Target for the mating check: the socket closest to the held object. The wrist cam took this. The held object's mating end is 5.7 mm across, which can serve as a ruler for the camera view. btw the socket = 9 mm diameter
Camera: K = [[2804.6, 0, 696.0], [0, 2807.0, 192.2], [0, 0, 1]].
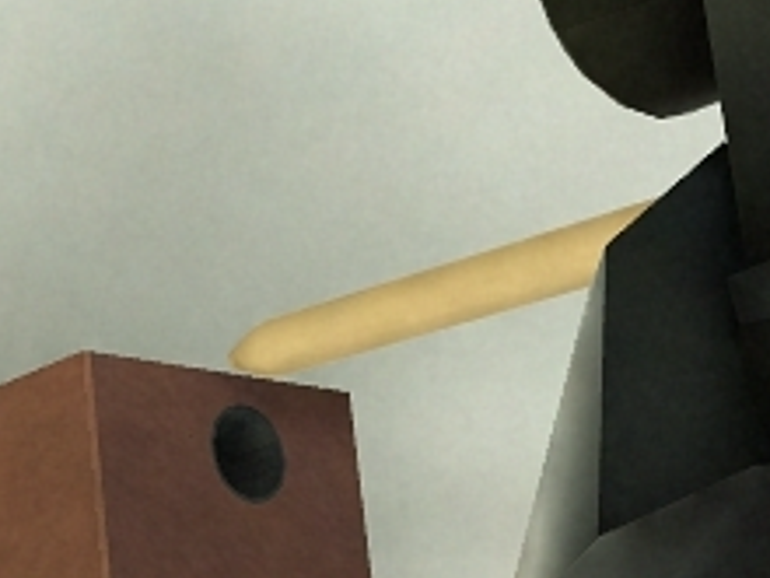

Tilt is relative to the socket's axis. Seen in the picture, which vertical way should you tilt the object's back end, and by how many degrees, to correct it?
Up, 4°
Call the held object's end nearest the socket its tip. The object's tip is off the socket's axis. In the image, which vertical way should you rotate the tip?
Down
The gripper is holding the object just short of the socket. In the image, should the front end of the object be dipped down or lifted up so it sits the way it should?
down
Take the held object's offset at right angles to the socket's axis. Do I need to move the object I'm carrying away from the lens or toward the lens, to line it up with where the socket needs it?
I need to move it away from the lens.
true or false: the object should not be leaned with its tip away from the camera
true
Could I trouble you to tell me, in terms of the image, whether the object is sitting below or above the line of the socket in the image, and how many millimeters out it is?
Above, 8.9 mm
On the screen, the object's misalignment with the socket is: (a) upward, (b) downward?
(a) upward
